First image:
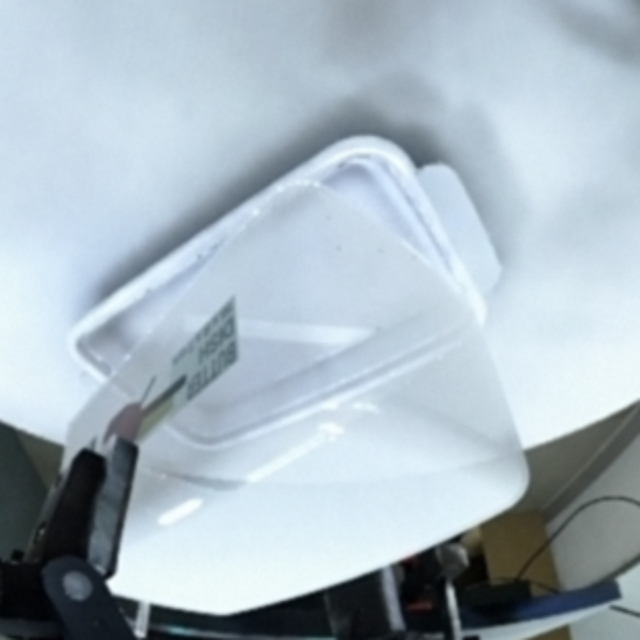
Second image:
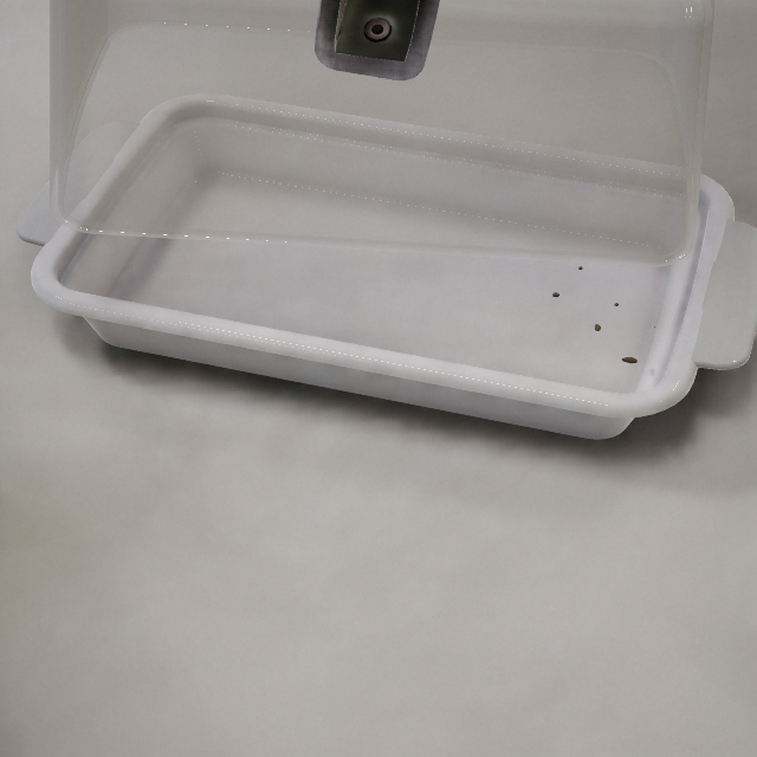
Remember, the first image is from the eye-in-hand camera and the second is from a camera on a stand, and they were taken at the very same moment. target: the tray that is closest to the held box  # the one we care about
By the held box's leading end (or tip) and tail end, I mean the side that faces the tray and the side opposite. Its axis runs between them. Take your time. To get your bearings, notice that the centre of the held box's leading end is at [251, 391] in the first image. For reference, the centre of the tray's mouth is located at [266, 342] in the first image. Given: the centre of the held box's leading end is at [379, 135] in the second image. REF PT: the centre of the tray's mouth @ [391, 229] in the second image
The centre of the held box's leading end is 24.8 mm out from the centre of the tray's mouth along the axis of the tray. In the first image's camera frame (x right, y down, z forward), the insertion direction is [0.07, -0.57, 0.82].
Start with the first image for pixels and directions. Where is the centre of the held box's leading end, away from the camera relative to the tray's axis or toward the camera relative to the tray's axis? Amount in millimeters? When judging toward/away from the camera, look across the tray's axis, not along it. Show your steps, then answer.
The first image: leading end at [251, 391], tray at [266, 342]
The second image: leading end at [379, 135], tray at [391, 229]
Let g be the gap along the axis, d the offset away from the first image's camera, and s the offset to the right in the first image
s ≈ -4.4 mm
In the first image it looks 17.7 mm out along the axis: 0.7 g + 0.72 d + 0.01 s = 17.7
In the second image it looks 22.2 mm out along the axis: 0.82 g - 0.32 d - 0.47 s = 22.2
Solving: g = 24.8 mm, d = 0.6 mm
Answer: Away, 0.6 mm

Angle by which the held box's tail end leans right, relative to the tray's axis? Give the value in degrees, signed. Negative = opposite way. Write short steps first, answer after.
Leading end at [251, 391]
50 mm back along its center line: [253, 525]
If it were straight, that would be at [240, 524]
The difference has a component of 13.4 px right
At about 3.59 px/mm, that's 13.4 / 3.59 = 3.7 mm
Its tail end leans asin(3.7 / 50) = 4° that way, so its leading end points left
Answer: 4

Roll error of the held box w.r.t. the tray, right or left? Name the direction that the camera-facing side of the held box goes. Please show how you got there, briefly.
Across its leading end, its midline runs from [141, 336] to [337, 431]
Matched to the tray, that would run from [162, 318] to [316, 442]
So it's rolled about 14° left
Answer: Left

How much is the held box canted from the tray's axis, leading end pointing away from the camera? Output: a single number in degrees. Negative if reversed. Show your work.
If it were straight, the held box would be seen about 50° from end-on
It's seen about 51° from end-on
Its tail end leans 51 - 50 = 1° away from the camera, so its leading end points toward the camera
Answer: -1

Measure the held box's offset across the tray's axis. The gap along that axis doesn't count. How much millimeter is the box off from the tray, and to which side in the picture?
4.4 mm to the left

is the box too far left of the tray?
yes
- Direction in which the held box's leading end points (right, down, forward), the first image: [-0.01, -0.58, 0.81]
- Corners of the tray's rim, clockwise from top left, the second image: [175, 94], [723, 181], [664, 401], [32, 282]
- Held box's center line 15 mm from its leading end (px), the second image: [381, 82]
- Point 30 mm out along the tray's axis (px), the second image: [392, 124]
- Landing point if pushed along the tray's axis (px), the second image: [379, 222]
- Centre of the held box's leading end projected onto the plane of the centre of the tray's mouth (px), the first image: [255, 342]
